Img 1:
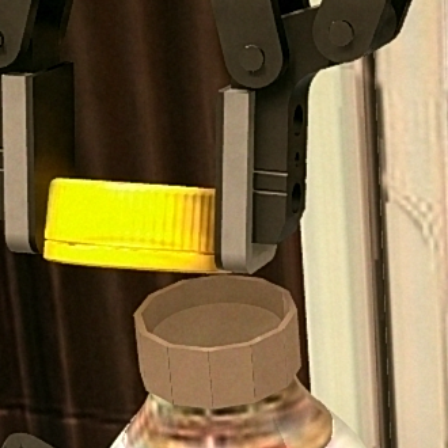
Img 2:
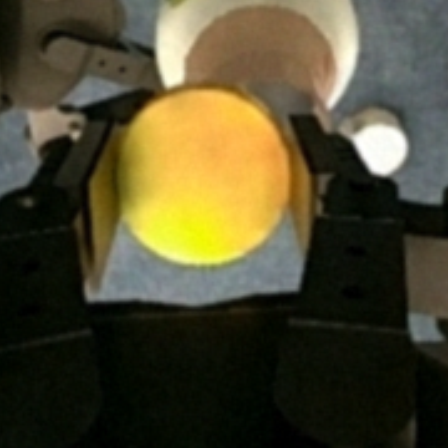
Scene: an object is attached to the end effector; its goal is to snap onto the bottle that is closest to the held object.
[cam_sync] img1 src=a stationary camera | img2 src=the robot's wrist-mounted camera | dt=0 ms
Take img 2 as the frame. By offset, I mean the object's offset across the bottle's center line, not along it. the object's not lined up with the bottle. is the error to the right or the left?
to the left

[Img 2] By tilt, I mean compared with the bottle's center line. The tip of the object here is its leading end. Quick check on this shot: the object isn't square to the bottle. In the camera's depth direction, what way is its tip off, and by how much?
Away from the camera, 26°

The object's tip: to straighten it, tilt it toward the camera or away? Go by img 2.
Toward, by 26°.

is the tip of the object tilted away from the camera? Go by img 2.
yes
